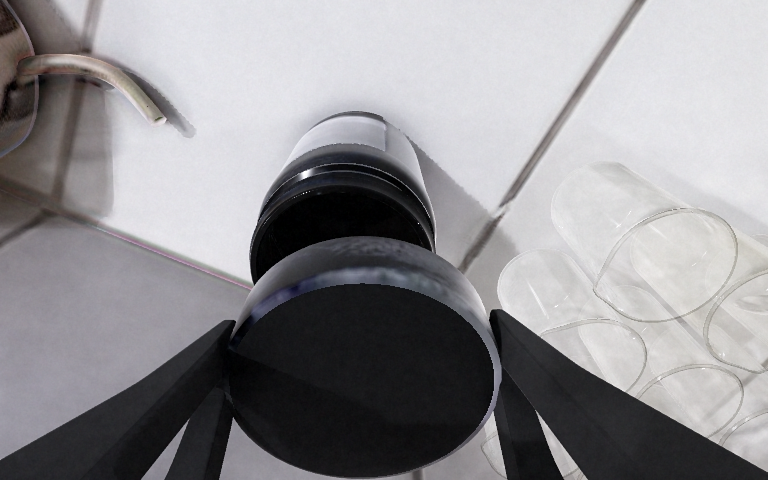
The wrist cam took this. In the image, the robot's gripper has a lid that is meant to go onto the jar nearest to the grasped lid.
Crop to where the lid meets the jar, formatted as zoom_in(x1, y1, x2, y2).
zoom_in(160, 90, 550, 480)
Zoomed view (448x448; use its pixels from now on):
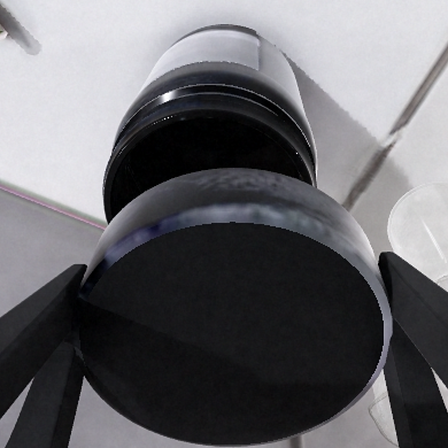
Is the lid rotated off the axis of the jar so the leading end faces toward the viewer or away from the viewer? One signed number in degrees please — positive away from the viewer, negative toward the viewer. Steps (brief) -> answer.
If it were straight, the lid would be seen about 39° from end-on
It's seen about 41° from end-on
Its back end leans 41 - 39 = 2° away from the viewer, so its leading end points toward the viewer
Answer: -2
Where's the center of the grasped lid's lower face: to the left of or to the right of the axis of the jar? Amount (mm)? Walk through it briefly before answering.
Leading end at (234, 292), jar at (209, 209)
Gap along the axis ≈ 28.4 mm
Pushed straight on, it lands at (236, 225)
Its miss has a component of 28.7 px to the right
Scale that way ≈ 3.66 px/mm
Offset = 28.7 / 3.66 = 7.8 mm
Answer: 7.8 mm right
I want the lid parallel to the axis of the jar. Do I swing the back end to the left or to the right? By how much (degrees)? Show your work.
Leading end at (234, 292)
10 mm back along its center line: (233, 324)
If it were straight, that would be at (233, 322)
The difference has a component of 0.4 px to the right
At about 4.72 px/mm, that's 0.4 / 4.72 = 0.1 mm
Its back end leans asin(0.1 / 10) = 1° that way, so its leading end points to the left
Answer: 1° left
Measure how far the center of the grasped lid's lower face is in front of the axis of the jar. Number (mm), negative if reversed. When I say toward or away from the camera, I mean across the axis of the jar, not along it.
-4.5
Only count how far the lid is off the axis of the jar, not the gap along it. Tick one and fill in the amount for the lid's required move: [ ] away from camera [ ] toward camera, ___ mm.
Toward camera, 4.5 mm
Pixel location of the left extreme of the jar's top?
(101, 200)
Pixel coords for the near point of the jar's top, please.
(216, 108)
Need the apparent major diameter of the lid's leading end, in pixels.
287
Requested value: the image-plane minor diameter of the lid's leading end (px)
222
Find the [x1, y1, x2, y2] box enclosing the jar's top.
[102, 110, 315, 293]
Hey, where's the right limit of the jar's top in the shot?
(315, 217)
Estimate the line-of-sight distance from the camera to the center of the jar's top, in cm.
14.6 cm
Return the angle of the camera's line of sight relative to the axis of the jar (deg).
31
